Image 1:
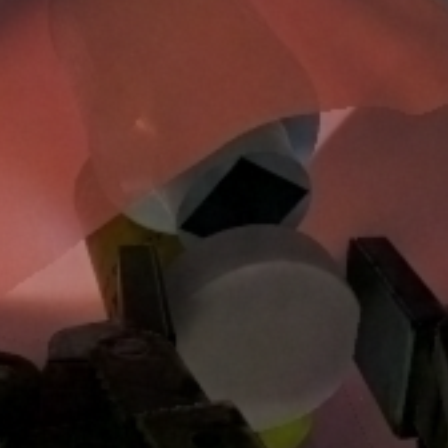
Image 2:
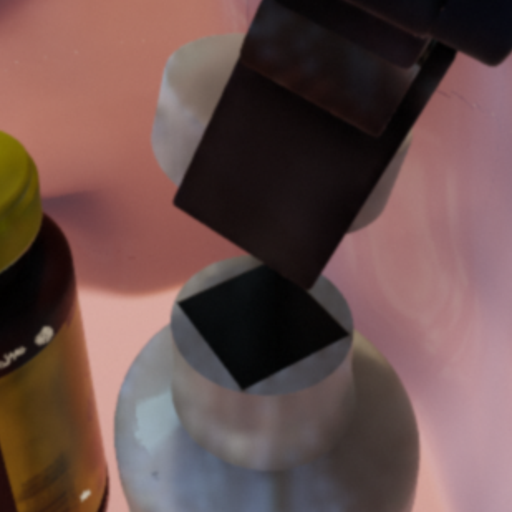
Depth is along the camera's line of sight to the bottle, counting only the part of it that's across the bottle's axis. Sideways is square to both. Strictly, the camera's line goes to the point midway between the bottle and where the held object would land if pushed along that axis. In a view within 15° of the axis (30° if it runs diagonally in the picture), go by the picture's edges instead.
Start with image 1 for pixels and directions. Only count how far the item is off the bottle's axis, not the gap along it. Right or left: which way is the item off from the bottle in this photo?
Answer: It's off to the left.
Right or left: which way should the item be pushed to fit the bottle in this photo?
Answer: It should be pushed to the right.
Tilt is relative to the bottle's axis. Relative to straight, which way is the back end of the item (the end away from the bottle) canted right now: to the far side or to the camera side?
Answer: Camera side
